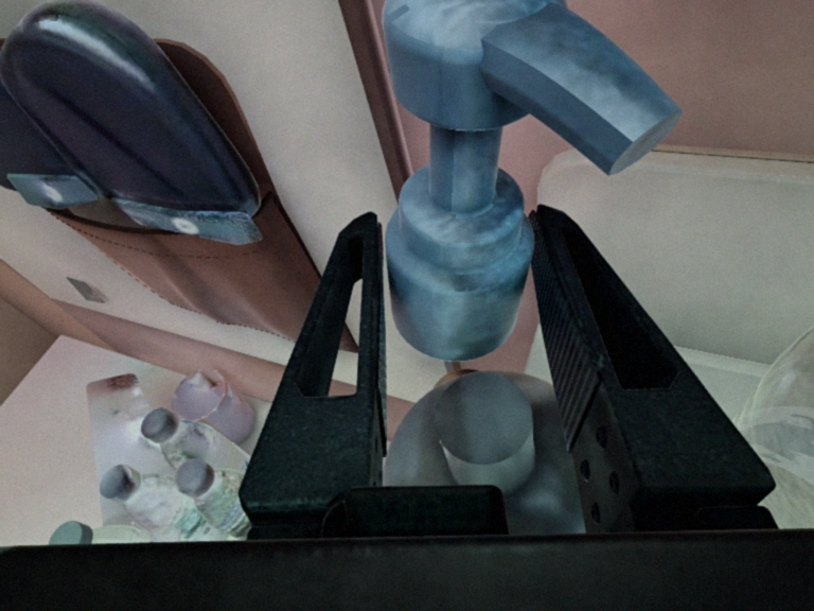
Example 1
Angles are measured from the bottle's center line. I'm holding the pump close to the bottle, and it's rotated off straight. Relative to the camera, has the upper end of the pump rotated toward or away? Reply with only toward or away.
toward
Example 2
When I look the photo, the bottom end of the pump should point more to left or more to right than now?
right
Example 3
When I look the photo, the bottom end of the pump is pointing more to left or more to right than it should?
left
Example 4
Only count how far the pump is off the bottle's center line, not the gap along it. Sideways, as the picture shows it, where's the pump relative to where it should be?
Too far left
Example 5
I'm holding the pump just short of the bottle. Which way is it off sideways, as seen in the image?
Left.
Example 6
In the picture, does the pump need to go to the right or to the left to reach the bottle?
It needs to go to the right.
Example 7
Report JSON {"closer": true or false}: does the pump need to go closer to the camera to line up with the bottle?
{"closer": true}
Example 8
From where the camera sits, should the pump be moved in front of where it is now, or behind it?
in front
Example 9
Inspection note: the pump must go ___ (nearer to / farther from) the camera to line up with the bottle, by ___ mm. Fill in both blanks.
Nearer to, 20.0 mm
